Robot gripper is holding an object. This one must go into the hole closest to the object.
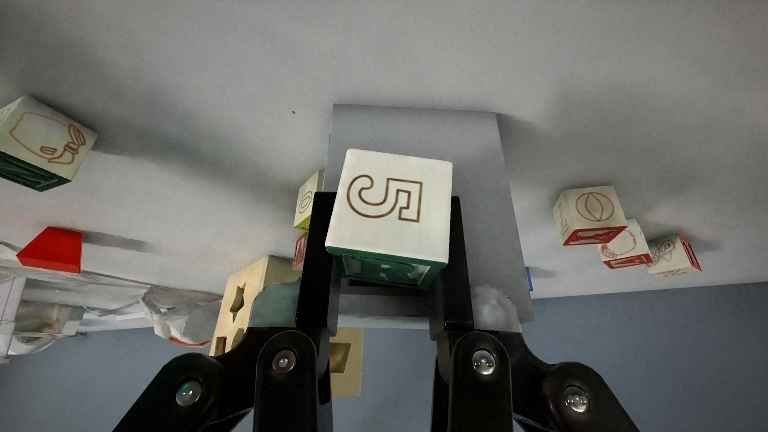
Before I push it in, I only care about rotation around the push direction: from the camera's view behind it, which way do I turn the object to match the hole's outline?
Counterclockwise
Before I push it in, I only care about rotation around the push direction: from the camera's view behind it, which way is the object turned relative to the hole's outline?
Clockwise
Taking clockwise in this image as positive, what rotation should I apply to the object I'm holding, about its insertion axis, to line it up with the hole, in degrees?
-7°
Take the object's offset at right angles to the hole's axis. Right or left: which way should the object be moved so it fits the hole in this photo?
right
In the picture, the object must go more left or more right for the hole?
More right
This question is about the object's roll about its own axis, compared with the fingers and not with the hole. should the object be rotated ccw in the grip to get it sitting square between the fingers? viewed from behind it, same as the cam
yes
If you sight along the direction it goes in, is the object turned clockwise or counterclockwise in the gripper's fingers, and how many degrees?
Clockwise, 7 degrees
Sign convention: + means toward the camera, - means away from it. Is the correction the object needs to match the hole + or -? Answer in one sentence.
The correction is -.
